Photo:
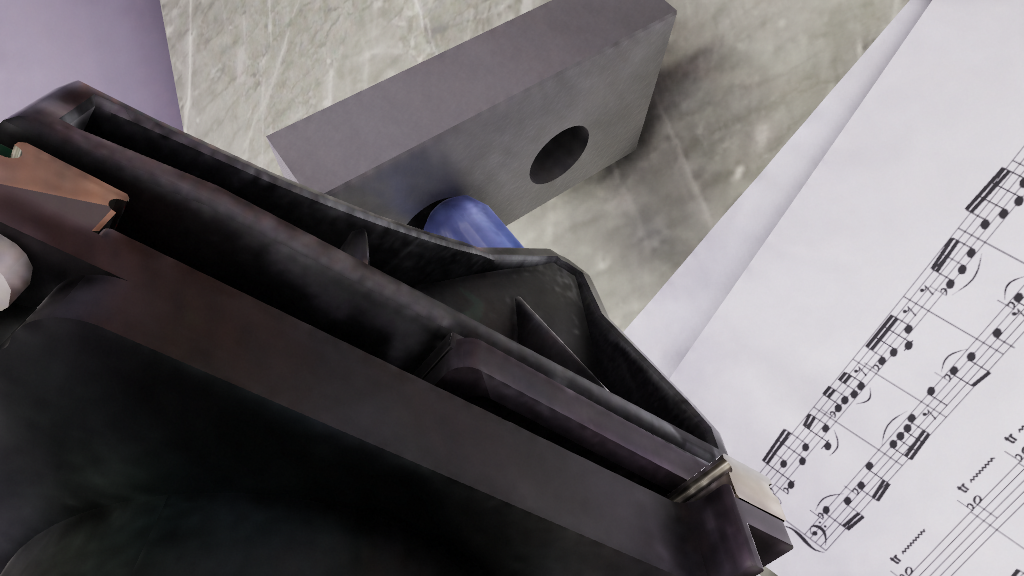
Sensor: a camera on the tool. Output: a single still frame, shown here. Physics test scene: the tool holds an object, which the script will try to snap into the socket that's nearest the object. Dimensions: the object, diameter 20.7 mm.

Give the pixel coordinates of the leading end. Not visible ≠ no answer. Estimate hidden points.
[443, 211]

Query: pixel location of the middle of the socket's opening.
[433, 227]

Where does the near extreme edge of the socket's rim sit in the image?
[420, 211]

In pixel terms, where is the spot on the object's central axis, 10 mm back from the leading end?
[464, 237]

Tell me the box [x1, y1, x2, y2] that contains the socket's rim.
[398, 197, 466, 255]

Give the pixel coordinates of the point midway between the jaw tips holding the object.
[505, 288]

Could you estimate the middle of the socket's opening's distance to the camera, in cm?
18.7 cm

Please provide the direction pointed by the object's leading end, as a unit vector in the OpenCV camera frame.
[-0.62, -0.74, 0.28]

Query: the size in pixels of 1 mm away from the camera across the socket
1.8

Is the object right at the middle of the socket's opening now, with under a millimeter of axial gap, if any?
yes

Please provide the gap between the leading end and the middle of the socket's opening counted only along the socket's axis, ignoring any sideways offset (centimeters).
0.06 cm

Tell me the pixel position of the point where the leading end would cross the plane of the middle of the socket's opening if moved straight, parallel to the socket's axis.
[442, 209]

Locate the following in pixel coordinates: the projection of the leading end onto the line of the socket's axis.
[434, 228]

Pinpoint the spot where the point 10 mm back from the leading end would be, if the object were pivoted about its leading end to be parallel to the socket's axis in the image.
[463, 236]

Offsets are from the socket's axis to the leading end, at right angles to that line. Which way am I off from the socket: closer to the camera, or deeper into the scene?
Closer to the camera.

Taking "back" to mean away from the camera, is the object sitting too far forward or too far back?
too far forward

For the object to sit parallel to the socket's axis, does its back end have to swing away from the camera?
no

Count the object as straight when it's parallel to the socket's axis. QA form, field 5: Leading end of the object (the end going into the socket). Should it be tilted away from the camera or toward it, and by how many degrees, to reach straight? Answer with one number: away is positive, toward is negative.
5°

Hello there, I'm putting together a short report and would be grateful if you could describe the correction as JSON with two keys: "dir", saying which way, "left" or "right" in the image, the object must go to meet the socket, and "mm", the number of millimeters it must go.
{"dir": "left", "mm": 4.9}

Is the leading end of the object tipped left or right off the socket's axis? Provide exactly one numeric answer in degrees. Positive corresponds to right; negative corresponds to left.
-1
